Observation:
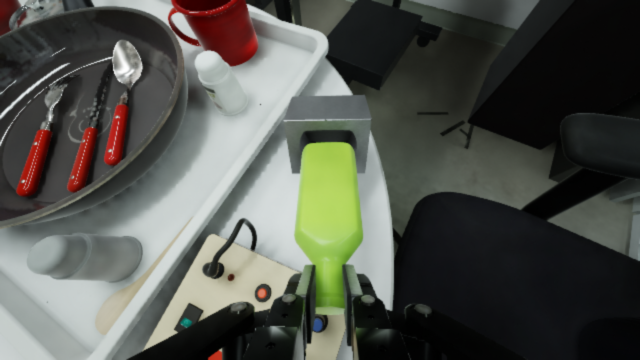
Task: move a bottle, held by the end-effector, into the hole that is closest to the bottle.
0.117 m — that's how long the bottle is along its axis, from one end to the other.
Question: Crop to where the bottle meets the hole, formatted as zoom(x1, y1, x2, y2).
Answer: zoom(210, 60, 460, 310)
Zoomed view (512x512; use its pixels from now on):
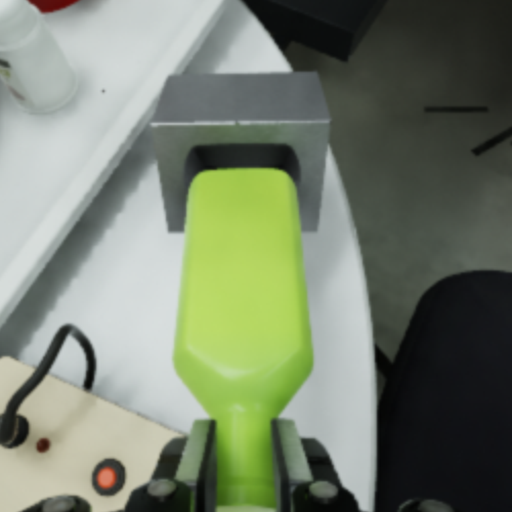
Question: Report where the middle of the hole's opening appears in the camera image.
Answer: (241, 178)
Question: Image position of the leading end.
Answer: (242, 195)
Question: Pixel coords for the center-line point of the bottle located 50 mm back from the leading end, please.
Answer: (242, 294)
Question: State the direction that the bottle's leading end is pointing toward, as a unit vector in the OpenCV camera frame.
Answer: [0.02, -0.76, 0.65]
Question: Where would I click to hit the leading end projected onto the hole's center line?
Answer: (241, 184)
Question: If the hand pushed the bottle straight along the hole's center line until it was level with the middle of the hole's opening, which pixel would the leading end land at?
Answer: (242, 189)
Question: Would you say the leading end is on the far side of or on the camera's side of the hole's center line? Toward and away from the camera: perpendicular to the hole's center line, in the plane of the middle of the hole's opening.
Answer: far side
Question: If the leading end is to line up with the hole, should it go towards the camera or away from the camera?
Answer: towards
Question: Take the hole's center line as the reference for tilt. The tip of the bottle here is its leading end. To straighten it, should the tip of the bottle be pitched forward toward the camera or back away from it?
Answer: The tip should be pitched back away from the camera.
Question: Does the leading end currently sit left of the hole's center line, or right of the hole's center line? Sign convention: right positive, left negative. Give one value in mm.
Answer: 0
